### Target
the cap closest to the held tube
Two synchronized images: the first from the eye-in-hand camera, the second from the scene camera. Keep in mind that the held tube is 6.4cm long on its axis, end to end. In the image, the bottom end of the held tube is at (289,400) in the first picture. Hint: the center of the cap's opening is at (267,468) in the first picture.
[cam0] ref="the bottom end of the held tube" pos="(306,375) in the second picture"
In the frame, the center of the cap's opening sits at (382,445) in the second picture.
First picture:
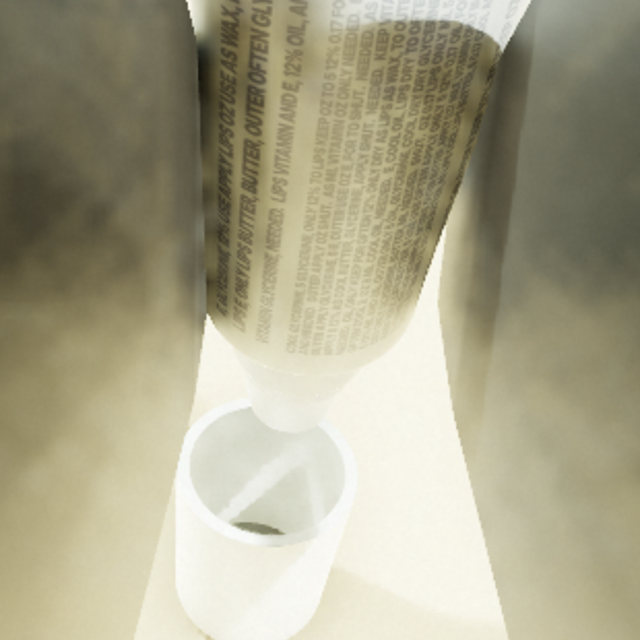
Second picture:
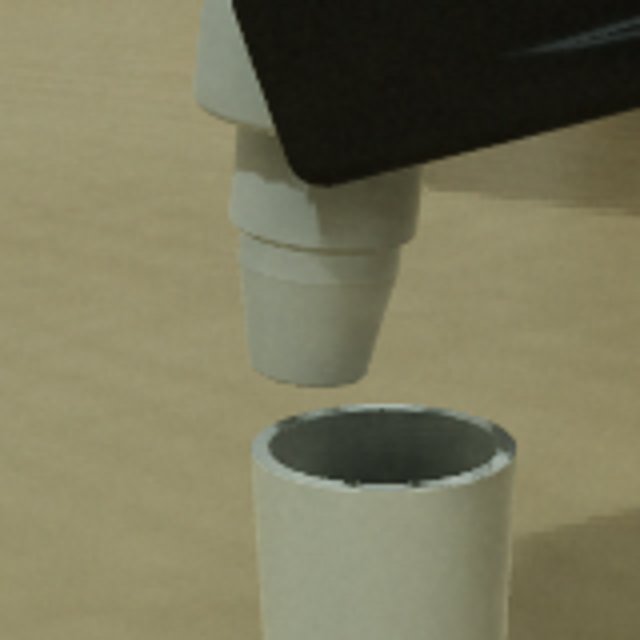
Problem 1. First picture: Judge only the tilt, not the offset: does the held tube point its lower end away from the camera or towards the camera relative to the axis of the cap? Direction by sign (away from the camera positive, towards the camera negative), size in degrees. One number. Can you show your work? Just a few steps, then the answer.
Lower end at (289,400)
30 mm back along its center line: (333,152)
If it were straight, that would be at (344,116)
The difference has a component of 35.4 px towards the camera
At about 10.22 px/mm, that's 35.4 / 10.22 = 3.5 mm
Its top leans asin(3.5 / 30) = 7° that way, so its lower end points away from the camera
Final answer: 7

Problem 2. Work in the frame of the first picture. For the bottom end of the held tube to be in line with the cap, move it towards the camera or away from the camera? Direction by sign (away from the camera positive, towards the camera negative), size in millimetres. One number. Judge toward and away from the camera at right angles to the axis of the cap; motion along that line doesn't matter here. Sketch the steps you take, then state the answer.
The first picture: lower end at (289,400), cap at (267,468)
The second picture: lower end at (306,375), cap at (382,445)
Let g be the gap along the axis, d the offset away from the first picture's camera, and s the offset to the right in the first picture
s ≈ 0.7 mm
In the first picture it looks 5.9 mm out along the axis: 0.58 g + 0.81 d = 5.9
In the second picture it looks 4.1 mm out along the axis: 0.95 g + 0.06 d + 0.32 s = 4.1
Solving: g = 3.8 mm, d = 4.6 mm
Final answer: -4.6

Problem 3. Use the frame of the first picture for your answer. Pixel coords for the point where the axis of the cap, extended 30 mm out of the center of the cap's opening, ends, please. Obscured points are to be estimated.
(316,204)

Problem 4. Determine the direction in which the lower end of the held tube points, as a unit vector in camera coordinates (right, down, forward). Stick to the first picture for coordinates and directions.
[-0.06, 0.53, 0.85]

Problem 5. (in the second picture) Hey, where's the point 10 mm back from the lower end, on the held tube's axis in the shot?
(324,207)

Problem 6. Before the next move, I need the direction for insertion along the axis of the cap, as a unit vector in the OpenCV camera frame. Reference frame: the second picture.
[0.06, 0.95, 0.31]

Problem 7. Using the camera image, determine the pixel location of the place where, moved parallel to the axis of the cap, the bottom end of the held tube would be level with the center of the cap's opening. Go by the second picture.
(307,436)

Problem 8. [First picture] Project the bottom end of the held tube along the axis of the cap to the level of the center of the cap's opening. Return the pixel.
(284,427)
